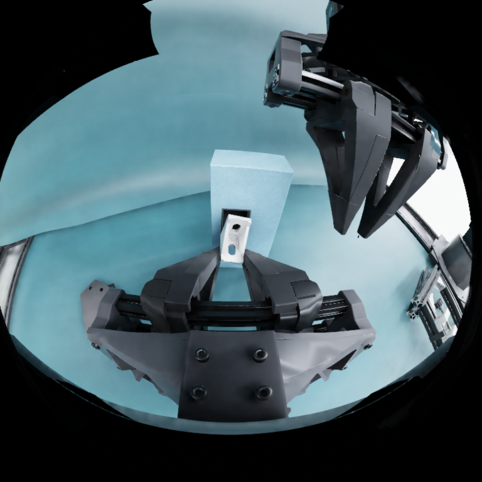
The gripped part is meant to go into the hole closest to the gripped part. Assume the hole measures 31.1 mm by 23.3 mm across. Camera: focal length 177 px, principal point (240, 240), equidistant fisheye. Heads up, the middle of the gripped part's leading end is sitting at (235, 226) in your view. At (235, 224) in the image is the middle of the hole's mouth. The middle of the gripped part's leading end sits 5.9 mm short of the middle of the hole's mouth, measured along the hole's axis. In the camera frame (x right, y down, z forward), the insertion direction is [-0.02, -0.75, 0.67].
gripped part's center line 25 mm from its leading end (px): (235, 252)
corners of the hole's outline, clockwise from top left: (222, 209), (250, 211), (246, 237), (221, 235)
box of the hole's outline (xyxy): [221, 209, 250, 237]
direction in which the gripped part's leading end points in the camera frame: [-0.02, -0.83, 0.56]
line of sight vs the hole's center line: 43°
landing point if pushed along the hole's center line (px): (235, 222)
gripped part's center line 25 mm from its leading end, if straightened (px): (235, 250)
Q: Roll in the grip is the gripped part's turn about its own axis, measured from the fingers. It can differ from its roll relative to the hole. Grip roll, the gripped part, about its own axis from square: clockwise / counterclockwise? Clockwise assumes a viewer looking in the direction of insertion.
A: clockwise
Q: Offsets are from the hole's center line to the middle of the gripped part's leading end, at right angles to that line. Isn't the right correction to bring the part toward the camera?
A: No
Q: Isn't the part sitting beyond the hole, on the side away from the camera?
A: No
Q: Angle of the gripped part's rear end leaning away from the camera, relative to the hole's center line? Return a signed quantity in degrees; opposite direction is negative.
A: 8
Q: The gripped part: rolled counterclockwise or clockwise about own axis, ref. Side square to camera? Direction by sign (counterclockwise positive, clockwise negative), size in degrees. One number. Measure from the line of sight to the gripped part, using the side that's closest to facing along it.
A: -15
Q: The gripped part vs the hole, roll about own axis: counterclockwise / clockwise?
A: clockwise
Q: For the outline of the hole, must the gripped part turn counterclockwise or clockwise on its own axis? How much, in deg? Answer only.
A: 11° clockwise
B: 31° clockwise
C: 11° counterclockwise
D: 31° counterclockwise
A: C
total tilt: 8°
